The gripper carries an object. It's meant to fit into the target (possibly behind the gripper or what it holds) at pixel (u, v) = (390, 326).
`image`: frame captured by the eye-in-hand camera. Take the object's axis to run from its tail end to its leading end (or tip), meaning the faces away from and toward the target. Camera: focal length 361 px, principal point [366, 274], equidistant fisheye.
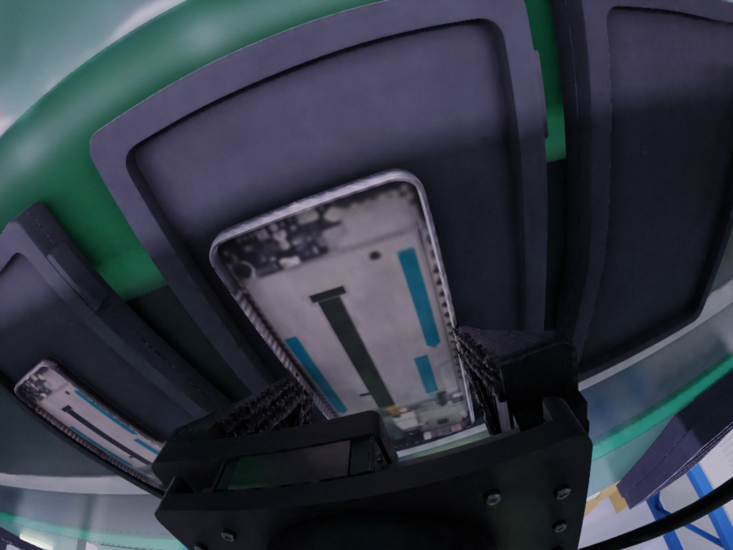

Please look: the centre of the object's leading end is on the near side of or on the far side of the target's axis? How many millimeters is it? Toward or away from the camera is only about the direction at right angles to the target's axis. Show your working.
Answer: Leading end at [376, 355], target at [390, 326]
Gap along the axis ≈ 6.2 mm
Pushed straight in, it lands at [374, 345]
Its miss has a component of 15.0 px to the far side
Scale that way ≈ 1.48 px/mm
Offset = 15.0 / 1.48 = 10.1 mm
=> 10.1 mm to the far side

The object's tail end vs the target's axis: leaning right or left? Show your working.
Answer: Leading end at [376, 355]
10 mm back along its center line: [379, 372]
If it were straight, that would be at [380, 372]
The difference has a component of 1.4 px left
At about 2.27 px/mm, that's 1.4 / 2.27 = 0.6 mm
Its tail end leans asin(0.6 / 10) = 3° that way, so its leading end points right
=> Left

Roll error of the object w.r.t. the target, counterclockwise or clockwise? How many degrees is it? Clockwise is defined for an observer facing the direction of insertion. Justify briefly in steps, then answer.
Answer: Across its leading end, its midline runs from [301, 375] to [456, 331]
Matched to the target, that would run from [300, 373] to [457, 333]
So it's rolled about 2° counterclockwise
=> 2° counterclockwise

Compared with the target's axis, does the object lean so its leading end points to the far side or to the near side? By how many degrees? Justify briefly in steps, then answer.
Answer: If it were straight, the object would be seen about 49° from end-on
It's seen about 50° from end-on
Its tail end leans 50 - 49 = 1° to the far side, so its leading end points to the near side
=> 1° to the near side

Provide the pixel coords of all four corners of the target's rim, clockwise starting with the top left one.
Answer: [113, 151], [503, 14], [522, 402], [334, 460]

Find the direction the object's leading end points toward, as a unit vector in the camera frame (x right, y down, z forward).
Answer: [-0.08, -0.60, 0.80]

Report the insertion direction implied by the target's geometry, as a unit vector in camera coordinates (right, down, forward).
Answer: [-0.14, -0.58, 0.81]

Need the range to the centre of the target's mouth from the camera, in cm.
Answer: 16.4 cm

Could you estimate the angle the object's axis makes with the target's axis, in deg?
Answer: 4
